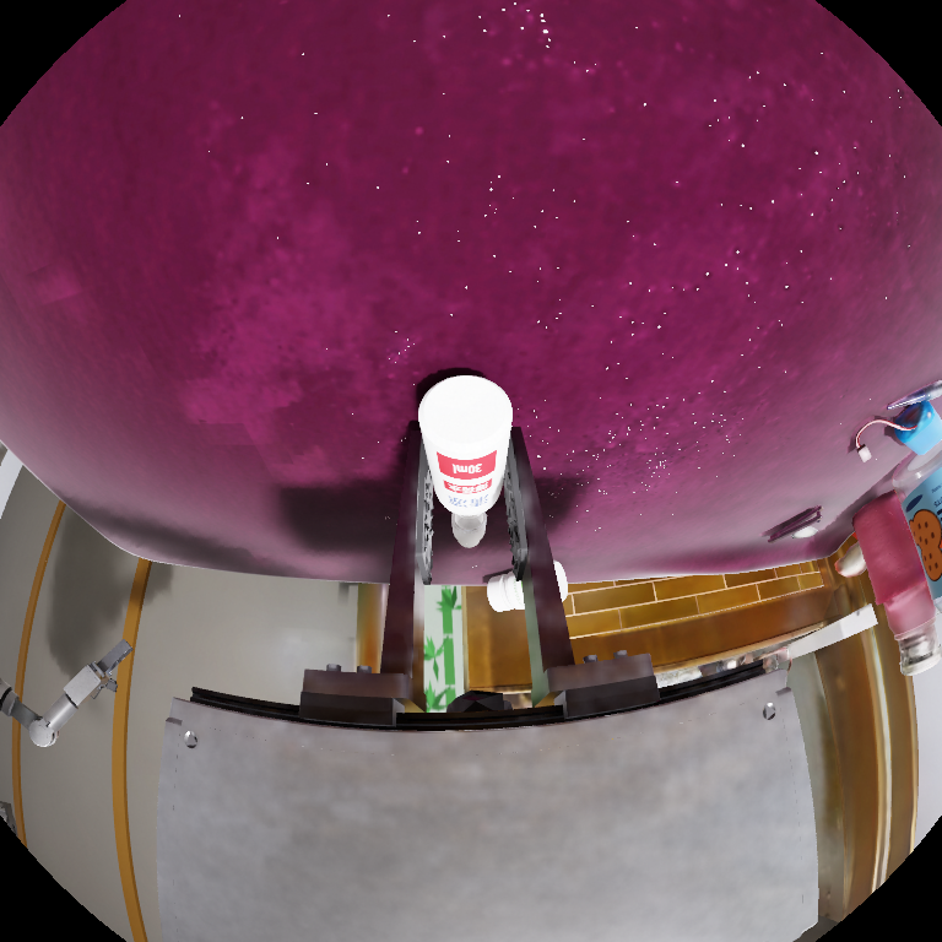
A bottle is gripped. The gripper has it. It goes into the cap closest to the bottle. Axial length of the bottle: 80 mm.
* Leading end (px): (469, 505)
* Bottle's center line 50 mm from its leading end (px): (467, 455)
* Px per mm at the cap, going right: 1.9
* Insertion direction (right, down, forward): [-0.01, 0.54, 0.84]
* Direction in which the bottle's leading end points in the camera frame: [0.01, 0.44, 0.90]
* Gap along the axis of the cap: 20 mm
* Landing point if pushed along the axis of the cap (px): (468, 522)
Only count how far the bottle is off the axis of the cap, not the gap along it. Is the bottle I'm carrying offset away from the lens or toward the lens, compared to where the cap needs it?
It's offset toward the lens.
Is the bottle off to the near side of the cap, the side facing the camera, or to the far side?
near
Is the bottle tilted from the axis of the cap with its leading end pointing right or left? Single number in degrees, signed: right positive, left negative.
1
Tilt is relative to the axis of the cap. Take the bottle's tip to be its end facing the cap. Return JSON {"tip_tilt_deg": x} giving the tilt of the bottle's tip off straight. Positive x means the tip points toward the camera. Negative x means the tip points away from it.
{"tip_tilt_deg": -7}
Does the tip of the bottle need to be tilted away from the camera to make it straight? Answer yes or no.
no
